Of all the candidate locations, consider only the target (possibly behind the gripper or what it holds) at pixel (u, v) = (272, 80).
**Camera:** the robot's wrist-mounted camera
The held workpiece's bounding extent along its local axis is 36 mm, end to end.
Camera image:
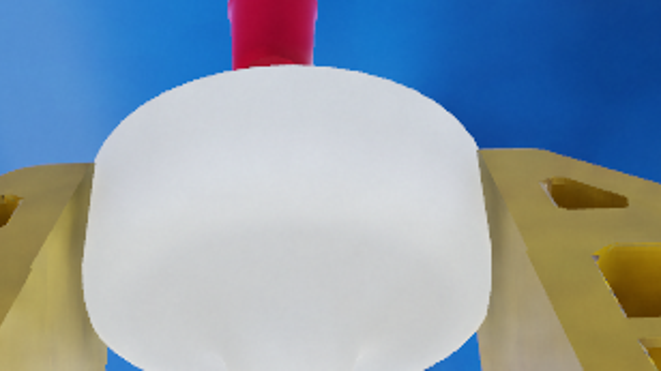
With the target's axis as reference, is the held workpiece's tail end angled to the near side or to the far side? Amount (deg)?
Far side, 7°
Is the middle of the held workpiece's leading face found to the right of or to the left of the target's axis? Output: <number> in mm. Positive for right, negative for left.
1.6
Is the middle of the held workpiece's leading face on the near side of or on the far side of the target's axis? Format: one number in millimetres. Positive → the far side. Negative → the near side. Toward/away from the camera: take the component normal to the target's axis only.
0.4
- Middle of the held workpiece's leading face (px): (290, 189)
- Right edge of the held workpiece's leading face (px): (484, 187)
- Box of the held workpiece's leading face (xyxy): [92, 63, 484, 291]
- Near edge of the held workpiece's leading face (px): (291, 63)
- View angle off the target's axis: 44°
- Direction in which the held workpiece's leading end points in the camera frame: [-0.05, -0.73, 0.68]
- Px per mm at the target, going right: 11.3
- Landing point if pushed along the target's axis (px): (289, 83)
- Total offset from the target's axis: 1.6 mm
